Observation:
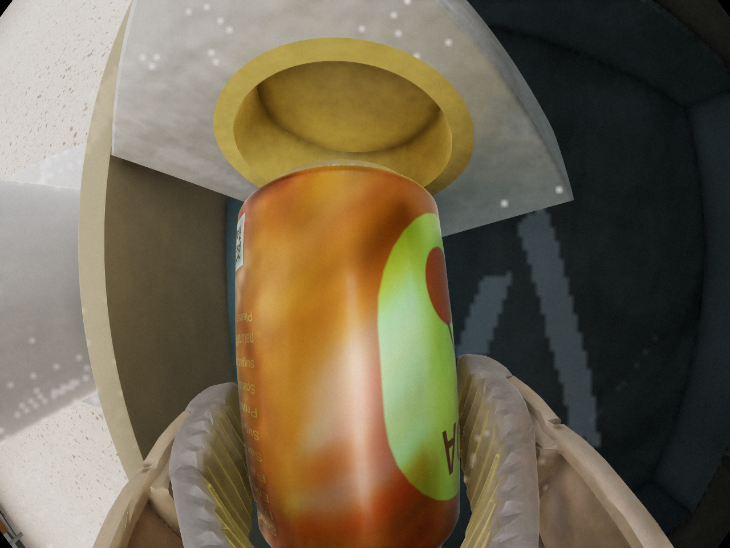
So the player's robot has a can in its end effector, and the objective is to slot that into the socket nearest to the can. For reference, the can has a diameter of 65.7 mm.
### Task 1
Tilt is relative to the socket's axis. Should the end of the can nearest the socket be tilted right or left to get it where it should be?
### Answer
right

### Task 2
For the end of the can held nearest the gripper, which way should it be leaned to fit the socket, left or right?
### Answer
left

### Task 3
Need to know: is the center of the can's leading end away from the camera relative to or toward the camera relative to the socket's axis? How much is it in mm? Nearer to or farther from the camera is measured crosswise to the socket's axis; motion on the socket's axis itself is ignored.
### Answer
away, 17.3 mm

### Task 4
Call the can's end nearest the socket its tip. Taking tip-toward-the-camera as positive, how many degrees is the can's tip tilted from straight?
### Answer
3 degrees

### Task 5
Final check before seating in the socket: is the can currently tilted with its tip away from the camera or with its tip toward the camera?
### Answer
It is tilted with its tip 3° toward the camera.
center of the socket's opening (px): (340, 150)
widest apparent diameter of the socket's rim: 219 px
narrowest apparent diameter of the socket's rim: 141 px
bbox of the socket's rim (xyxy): [233, 60, 452, 203]
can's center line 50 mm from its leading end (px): (345, 347)
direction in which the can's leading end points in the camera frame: [-0.07, -0.97, 0.21]
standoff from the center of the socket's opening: 6.8 mm
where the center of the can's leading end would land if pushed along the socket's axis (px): (339, 181)
